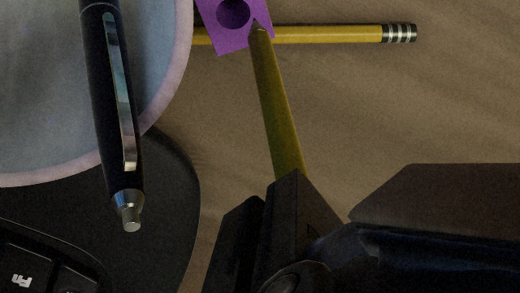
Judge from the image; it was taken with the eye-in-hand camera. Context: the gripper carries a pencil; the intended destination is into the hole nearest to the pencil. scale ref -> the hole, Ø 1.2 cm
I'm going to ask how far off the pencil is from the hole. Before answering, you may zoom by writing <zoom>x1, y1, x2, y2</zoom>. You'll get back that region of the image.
<zoom>180, 0, 320, 140</zoom>
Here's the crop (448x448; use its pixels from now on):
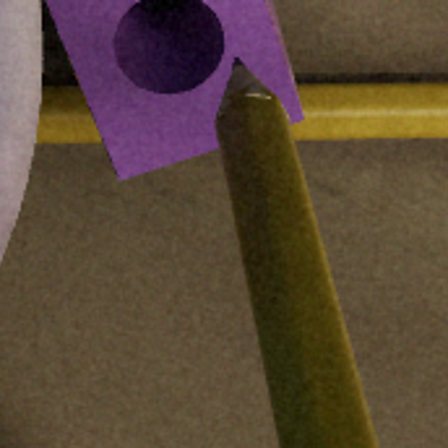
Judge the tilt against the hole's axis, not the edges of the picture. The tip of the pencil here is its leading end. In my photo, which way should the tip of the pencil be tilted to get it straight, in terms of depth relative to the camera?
Toward the camera
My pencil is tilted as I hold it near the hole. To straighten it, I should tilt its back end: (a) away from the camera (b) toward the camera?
a
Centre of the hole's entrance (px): [169, 44]
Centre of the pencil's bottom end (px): [236, 59]
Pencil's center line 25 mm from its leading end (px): [261, 163]
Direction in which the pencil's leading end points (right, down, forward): [-0.10, -0.57, 0.82]
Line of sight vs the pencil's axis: 23°
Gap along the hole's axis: 0.6 cm
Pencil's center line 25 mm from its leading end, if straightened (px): [264, 180]
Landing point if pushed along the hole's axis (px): [231, 34]
